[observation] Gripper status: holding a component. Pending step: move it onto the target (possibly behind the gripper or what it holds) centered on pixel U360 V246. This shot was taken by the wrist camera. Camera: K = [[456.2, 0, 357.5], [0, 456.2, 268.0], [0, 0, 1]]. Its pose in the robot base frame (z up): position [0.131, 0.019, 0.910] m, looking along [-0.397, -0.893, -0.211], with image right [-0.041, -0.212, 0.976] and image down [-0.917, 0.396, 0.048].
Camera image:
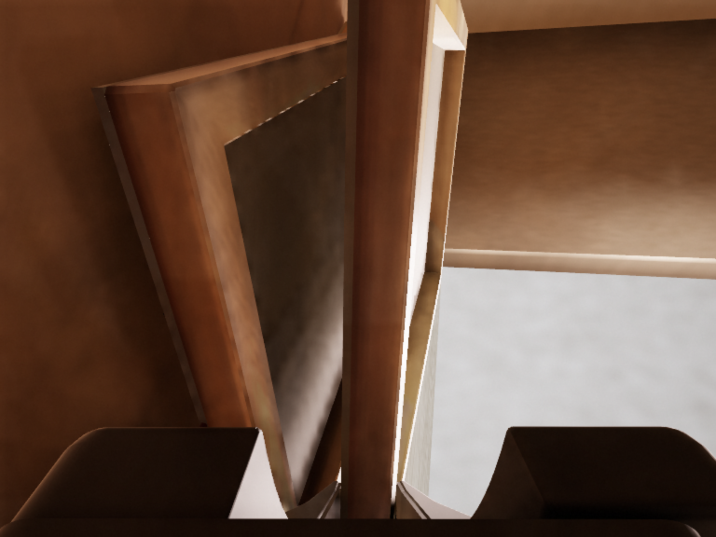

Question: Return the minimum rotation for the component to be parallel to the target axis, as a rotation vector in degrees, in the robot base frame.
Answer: [1, 4, 0]

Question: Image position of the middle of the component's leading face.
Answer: (408, 230)

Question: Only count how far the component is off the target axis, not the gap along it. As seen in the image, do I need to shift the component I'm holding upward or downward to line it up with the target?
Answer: downward

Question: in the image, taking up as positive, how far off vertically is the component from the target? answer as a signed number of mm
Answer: +7.7 mm

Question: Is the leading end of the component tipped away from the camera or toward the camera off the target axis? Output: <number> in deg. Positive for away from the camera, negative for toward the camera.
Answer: 0

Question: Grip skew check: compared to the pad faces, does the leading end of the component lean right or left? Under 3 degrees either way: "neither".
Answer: Left

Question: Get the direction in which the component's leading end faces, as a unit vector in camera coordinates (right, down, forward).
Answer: [-0.97, -0.12, 0.21]

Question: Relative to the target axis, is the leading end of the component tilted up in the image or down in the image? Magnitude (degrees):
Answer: Up, 4 degrees

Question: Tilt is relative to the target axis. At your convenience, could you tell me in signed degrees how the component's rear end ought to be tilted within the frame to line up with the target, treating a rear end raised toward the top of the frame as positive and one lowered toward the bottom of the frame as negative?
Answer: +4°

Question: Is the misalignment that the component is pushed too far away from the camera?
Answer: Yes

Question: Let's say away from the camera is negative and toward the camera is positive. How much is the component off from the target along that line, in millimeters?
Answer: -10.8 mm

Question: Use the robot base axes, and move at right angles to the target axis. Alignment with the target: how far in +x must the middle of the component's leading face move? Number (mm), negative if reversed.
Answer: -3.5

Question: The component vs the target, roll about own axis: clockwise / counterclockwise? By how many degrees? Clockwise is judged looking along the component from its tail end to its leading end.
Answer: Clockwise, 6 degrees

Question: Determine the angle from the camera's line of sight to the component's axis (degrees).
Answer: 84 degrees

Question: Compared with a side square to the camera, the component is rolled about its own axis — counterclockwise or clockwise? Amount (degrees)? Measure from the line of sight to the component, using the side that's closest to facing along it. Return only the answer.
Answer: Counterclockwise, 19 degrees

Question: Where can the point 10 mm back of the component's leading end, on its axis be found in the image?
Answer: (430, 232)

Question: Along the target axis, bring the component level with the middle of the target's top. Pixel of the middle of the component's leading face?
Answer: (365, 229)

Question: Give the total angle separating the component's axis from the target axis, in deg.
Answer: 4 degrees
